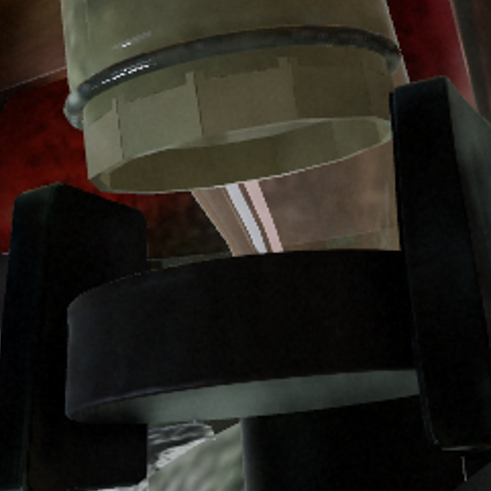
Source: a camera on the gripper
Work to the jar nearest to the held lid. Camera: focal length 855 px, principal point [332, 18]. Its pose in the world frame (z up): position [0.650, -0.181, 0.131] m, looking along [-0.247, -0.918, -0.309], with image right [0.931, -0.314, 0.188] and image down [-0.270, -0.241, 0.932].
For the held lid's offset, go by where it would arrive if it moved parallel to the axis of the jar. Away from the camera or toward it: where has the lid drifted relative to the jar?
Toward it
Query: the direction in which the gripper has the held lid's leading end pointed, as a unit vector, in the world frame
[0.03, -0.19, -0.98]
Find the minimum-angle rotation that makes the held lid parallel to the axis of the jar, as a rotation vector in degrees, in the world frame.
[11, 2, 0]
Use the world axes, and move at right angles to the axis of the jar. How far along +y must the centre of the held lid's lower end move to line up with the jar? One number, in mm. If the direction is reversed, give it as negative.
-5.7
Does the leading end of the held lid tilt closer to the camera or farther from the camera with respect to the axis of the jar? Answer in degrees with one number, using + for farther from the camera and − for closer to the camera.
9
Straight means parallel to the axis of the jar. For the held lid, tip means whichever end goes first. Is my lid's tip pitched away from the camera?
Yes.
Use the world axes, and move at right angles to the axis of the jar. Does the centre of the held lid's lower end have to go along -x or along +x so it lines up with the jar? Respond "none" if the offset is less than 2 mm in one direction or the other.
-x
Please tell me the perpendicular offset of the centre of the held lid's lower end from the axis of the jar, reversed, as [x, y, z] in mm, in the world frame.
[-2.4, -5.7, 0.0]
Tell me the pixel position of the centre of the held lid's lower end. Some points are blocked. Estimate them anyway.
[271, 297]
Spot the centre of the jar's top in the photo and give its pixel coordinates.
[249, 159]
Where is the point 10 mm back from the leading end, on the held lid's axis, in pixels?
[277, 382]
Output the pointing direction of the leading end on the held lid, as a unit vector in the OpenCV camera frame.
[-0.10, -0.88, 0.47]
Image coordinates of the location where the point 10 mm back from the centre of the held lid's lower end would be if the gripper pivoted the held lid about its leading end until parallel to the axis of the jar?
[285, 381]
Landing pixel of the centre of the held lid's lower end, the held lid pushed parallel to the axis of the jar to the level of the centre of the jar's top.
[248, 151]
